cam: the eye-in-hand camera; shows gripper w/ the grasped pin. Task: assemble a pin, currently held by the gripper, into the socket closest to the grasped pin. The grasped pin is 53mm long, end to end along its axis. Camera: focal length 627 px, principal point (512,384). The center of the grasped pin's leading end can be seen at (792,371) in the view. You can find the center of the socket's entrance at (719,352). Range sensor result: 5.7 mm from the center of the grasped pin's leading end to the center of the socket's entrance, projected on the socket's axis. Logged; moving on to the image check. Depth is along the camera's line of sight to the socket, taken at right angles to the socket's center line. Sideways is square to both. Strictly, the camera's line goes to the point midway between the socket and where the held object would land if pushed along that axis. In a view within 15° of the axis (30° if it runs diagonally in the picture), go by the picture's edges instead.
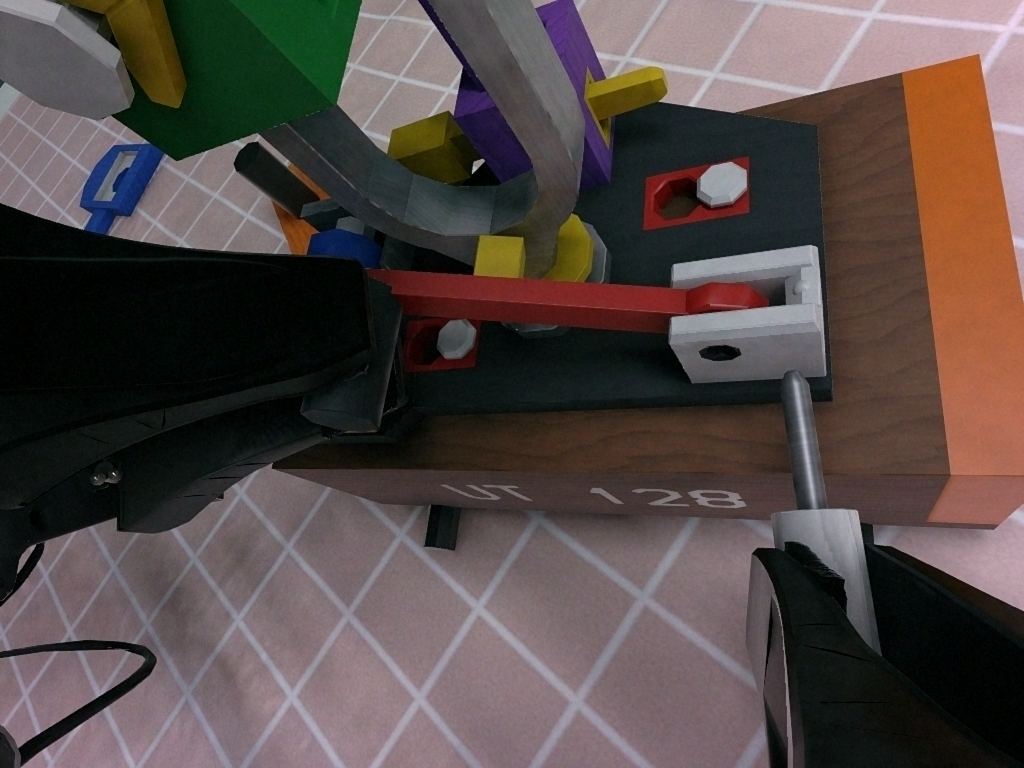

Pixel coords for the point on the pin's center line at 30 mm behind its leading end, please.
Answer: (816,534)
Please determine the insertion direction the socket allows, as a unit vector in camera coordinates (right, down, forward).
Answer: [0.12, -0.93, 0.34]
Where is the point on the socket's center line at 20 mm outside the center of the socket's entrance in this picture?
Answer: (719,447)
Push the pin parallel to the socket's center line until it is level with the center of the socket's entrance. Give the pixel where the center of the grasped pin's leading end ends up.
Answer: (791,343)
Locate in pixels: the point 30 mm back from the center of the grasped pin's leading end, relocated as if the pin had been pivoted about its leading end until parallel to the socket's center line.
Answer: (797,532)
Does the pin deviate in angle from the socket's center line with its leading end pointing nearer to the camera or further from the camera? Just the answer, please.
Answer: Nearer
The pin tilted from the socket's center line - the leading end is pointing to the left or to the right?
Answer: Left
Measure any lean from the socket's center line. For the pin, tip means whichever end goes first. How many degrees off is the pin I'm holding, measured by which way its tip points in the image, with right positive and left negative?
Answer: -6°
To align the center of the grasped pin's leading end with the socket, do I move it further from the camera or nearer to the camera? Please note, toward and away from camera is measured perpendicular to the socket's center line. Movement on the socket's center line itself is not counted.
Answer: Further
